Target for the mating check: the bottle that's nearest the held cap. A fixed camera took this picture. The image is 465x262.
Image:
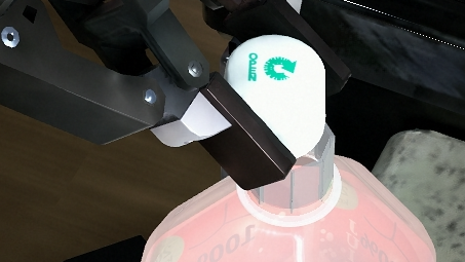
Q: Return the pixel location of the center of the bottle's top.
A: [290, 138]
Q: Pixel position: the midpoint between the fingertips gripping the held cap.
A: [301, 134]
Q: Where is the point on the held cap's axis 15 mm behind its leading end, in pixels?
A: [273, 89]
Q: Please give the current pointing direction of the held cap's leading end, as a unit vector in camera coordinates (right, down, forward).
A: [-0.04, 0.60, 0.80]
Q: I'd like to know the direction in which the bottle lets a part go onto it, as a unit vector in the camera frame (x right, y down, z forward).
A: [0.01, 0.62, 0.78]
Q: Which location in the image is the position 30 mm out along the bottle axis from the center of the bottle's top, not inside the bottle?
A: [291, 73]
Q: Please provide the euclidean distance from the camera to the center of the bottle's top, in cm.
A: 76.9 cm
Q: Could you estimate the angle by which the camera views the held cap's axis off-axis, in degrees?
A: 38.4
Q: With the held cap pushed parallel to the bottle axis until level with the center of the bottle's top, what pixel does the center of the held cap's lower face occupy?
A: [270, 132]
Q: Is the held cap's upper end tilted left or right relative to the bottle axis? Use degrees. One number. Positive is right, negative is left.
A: 2.7
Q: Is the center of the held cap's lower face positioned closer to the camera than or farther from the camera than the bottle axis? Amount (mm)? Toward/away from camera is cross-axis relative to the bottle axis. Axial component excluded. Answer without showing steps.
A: 2.2 mm farther
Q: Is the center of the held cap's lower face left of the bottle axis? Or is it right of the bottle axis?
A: left
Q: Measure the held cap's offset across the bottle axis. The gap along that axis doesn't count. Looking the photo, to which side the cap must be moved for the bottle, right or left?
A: Right
